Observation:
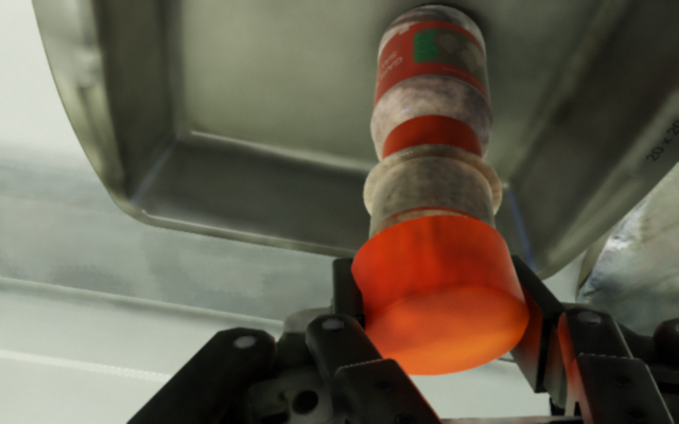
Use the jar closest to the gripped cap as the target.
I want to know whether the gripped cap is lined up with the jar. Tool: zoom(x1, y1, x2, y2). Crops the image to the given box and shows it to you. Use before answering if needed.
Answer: zoom(310, 80, 600, 370)
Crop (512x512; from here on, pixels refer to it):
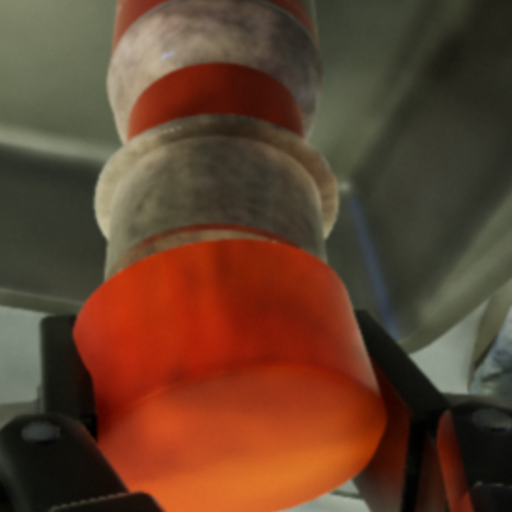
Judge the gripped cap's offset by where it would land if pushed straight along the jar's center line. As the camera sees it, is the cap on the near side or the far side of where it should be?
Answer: the near side
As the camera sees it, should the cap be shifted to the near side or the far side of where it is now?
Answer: the far side
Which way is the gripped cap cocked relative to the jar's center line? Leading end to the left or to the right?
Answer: Left
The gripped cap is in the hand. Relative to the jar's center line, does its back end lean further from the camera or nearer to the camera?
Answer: Further
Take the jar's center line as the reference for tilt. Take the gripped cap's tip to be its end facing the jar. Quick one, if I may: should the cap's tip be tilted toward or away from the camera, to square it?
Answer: Away
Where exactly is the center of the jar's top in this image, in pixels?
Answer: x=214, y=300
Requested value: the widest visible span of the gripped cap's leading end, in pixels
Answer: 279 px
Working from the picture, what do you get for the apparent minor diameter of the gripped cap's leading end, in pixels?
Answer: 161 px
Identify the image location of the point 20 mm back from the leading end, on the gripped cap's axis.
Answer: x=232, y=440
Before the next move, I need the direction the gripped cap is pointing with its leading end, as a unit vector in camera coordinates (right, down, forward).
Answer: [-0.06, -0.74, 0.67]
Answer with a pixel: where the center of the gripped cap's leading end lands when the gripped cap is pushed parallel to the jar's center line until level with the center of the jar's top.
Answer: x=208, y=266
